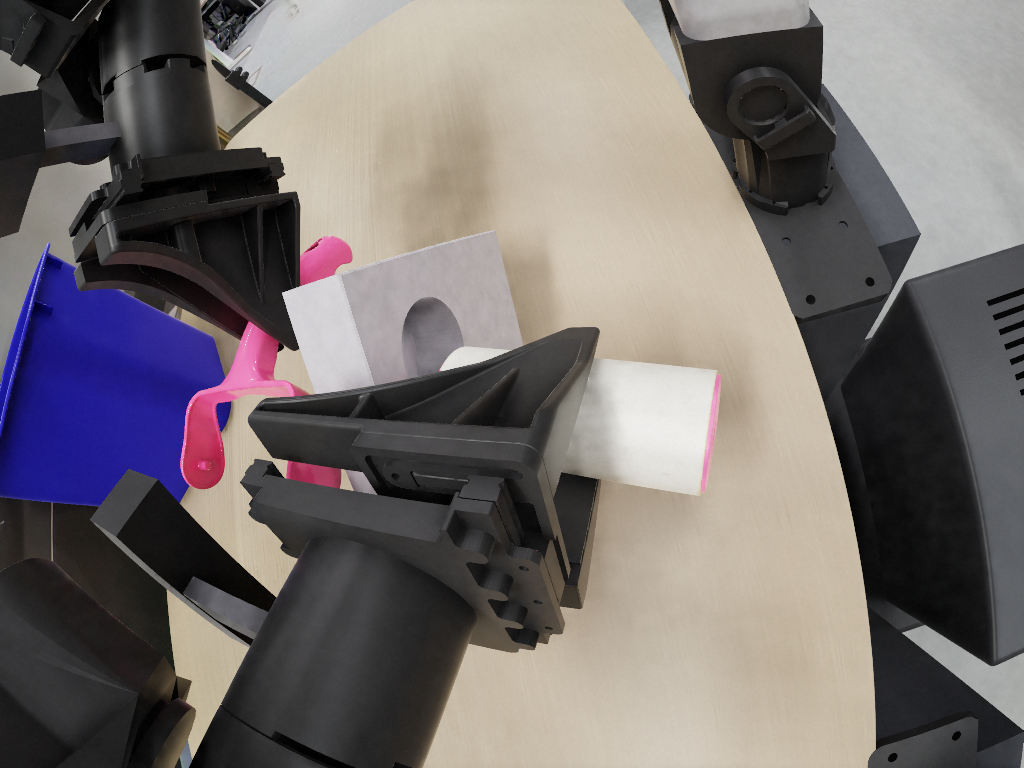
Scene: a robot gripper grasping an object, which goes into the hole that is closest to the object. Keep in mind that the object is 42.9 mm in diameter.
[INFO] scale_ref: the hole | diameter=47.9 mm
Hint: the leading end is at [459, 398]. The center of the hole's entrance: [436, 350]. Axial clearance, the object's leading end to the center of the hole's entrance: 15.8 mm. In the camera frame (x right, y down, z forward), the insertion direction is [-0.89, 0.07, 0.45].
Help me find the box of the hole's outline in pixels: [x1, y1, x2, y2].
[401, 296, 465, 404]
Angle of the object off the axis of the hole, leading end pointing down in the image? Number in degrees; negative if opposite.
-10
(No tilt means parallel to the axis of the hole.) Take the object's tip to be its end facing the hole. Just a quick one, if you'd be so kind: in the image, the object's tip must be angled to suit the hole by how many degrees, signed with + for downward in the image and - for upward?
+10°
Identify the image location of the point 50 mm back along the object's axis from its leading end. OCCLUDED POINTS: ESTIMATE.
[575, 415]
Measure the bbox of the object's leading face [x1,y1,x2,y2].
[429, 346, 485, 449]
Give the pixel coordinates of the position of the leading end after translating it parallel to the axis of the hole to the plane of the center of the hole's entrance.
[429, 400]
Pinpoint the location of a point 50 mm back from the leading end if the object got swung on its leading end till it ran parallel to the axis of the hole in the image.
[575, 390]
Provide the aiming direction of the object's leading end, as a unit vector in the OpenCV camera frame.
[-0.89, -0.11, 0.44]
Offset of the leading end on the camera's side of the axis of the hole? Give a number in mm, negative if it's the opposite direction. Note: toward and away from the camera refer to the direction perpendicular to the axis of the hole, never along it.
+9.0
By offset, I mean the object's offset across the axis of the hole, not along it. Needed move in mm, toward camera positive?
-9.0 mm
